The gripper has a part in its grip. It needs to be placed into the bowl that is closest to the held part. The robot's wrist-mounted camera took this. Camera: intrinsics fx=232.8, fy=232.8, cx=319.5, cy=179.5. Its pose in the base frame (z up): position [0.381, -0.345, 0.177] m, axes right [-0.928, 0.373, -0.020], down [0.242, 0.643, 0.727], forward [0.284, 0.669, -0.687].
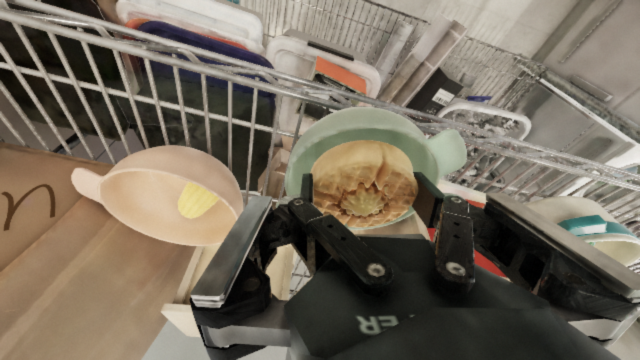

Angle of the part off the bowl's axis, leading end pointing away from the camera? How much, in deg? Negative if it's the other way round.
-1
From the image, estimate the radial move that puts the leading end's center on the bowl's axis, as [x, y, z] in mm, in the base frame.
[4.0, 15.3, 0.0]
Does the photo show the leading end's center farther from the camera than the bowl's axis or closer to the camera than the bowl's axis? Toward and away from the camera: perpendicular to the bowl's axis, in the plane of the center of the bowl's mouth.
closer
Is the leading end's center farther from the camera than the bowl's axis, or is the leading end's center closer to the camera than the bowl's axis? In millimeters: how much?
15.7 mm closer
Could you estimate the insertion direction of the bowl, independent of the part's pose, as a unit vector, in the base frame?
[0.00, 0.00, -1.00]
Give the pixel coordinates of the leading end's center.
(359, 177)
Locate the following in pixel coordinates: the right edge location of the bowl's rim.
(436, 180)
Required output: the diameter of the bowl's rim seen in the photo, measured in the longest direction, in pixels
150
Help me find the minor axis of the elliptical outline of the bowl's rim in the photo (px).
97
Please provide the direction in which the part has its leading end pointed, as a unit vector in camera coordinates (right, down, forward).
[0.02, -0.74, 0.68]
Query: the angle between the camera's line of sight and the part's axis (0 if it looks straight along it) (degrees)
47
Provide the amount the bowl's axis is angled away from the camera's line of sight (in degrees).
49
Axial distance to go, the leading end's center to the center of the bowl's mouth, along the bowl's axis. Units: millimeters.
1.9 mm
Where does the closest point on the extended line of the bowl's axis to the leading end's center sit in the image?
(359, 191)
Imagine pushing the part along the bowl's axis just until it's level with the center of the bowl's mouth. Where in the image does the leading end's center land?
(359, 175)
